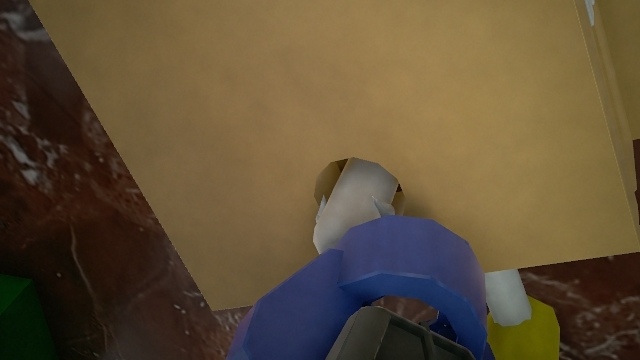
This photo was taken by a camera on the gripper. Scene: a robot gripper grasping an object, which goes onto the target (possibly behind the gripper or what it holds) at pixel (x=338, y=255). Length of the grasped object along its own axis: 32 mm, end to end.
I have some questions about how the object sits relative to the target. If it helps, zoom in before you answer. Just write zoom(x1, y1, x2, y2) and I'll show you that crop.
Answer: zoom(250, 40, 570, 360)
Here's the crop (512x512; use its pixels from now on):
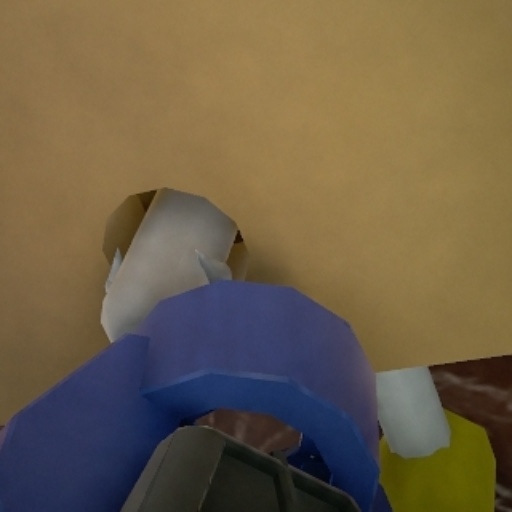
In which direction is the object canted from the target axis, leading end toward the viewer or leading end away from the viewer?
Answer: Away
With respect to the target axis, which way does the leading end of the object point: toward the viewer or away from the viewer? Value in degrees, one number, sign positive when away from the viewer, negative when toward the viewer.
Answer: +4
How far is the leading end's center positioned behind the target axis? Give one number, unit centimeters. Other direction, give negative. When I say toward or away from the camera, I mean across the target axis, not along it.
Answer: -0.27
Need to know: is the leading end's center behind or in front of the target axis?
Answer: In front
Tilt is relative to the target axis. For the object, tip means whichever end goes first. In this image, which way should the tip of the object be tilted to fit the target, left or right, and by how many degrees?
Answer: Right, 7 degrees
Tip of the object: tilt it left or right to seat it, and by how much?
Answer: Right by 7°
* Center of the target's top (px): (140, 344)
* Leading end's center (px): (245, 381)
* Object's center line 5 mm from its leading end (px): (241, 420)
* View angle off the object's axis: 39 degrees
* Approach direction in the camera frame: [0.28, -0.54, 0.80]
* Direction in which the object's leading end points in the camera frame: [0.15, -0.52, 0.84]
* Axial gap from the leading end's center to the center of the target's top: 0.28 cm
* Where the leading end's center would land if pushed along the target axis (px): (251, 360)
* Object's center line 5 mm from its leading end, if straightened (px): (233, 421)
